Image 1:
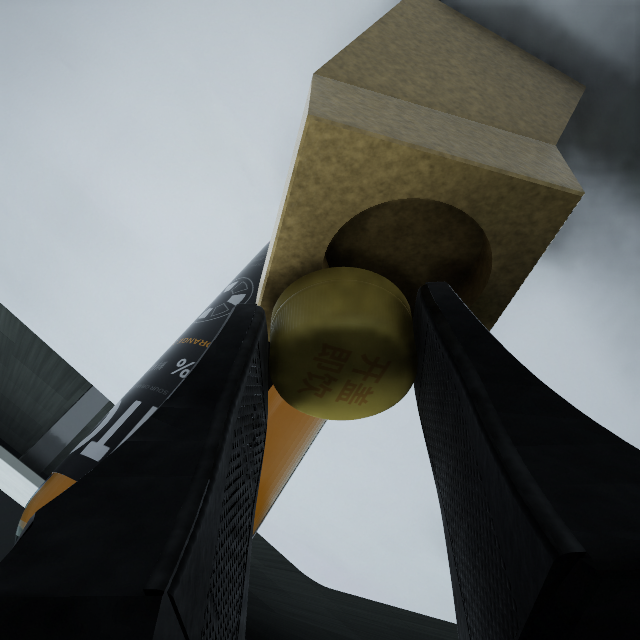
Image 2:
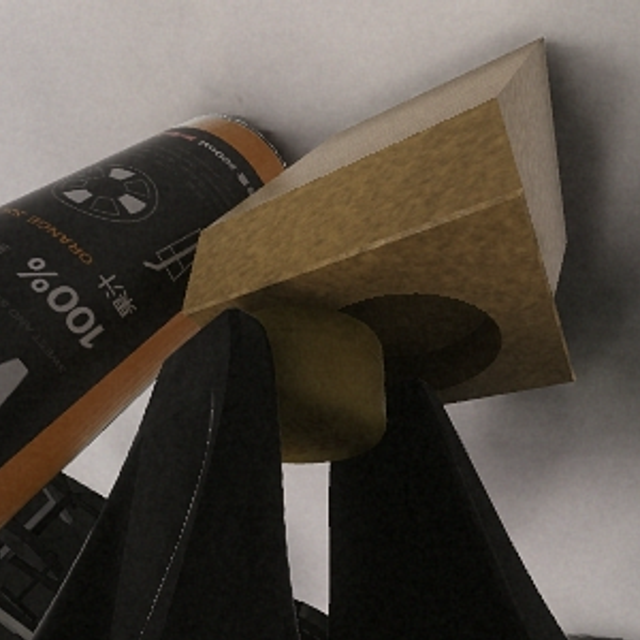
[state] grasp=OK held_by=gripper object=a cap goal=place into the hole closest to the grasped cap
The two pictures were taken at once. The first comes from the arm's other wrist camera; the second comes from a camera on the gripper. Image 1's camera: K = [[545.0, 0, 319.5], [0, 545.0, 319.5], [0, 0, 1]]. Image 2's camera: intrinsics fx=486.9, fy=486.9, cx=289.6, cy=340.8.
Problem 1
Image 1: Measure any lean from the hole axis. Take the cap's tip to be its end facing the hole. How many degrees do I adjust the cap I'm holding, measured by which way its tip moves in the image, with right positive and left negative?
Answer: 3°

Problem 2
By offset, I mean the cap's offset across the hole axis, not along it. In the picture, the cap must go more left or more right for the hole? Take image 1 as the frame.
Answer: More right

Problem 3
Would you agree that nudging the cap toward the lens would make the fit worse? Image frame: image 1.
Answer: No

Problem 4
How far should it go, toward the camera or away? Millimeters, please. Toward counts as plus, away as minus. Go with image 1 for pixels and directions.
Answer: +12.5 mm
